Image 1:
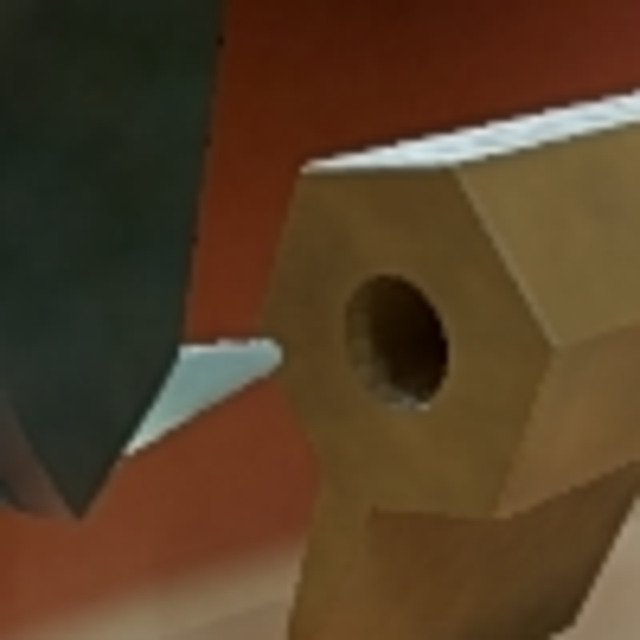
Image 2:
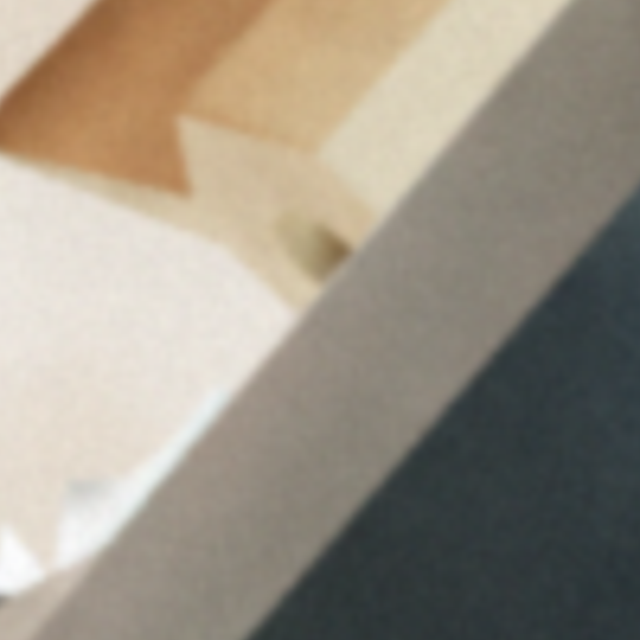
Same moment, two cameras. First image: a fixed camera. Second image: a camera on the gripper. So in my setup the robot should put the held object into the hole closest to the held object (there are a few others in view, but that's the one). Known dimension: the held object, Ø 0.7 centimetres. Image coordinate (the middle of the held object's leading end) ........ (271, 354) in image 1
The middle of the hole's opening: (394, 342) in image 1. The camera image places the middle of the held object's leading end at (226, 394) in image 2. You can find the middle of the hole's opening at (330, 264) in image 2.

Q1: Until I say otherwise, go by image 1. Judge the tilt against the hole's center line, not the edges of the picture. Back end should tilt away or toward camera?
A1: away
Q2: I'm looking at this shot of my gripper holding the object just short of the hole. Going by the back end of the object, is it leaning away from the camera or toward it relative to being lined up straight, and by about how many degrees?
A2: Toward the camera, 10°
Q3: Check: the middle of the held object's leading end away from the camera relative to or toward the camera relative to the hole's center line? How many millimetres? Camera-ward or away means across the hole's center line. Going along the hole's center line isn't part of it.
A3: toward, 1 mm
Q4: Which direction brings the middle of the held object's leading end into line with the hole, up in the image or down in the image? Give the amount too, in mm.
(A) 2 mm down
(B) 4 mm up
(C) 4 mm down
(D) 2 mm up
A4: A
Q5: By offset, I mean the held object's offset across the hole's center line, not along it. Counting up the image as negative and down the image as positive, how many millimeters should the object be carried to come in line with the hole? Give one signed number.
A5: +2 mm
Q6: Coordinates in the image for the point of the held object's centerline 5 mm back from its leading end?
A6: (224, 368)
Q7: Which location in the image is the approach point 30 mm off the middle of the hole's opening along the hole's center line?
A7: (43, 455)
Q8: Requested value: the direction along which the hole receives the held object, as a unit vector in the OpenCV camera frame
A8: [0.61, -0.20, 0.76]
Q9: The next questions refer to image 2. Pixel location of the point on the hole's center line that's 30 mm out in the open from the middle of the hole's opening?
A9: (19, 625)
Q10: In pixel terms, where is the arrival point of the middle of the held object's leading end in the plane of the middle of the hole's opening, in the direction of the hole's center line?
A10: (341, 260)
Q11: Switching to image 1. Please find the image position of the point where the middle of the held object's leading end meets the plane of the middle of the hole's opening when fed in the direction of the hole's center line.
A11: (392, 317)
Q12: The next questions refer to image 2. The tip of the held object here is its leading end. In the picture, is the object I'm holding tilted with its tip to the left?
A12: Yes
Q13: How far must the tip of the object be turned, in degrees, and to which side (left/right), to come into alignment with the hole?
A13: 10 degrees, right
